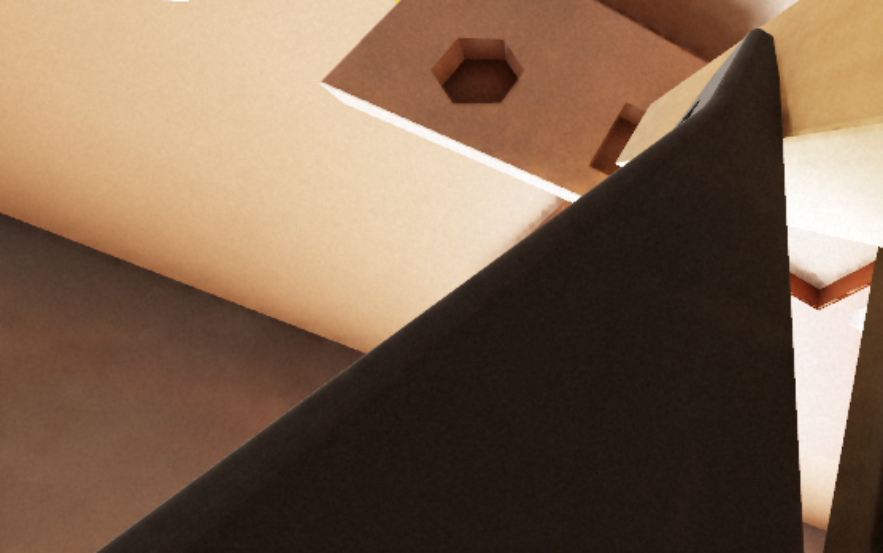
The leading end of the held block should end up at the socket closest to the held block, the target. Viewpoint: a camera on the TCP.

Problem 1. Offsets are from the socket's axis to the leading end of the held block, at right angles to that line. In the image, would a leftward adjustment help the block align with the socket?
Yes

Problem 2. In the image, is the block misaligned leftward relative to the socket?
No

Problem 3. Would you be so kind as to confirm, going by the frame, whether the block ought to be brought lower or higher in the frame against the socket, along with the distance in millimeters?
Higher, 3 mm

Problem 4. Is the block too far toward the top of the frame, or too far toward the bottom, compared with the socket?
Too far toward the bottom

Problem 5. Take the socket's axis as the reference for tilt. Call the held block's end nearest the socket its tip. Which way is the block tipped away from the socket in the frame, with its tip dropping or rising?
rising

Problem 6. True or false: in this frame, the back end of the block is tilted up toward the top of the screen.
False

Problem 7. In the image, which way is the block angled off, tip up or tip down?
Tip up

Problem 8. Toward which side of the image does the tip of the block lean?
Right
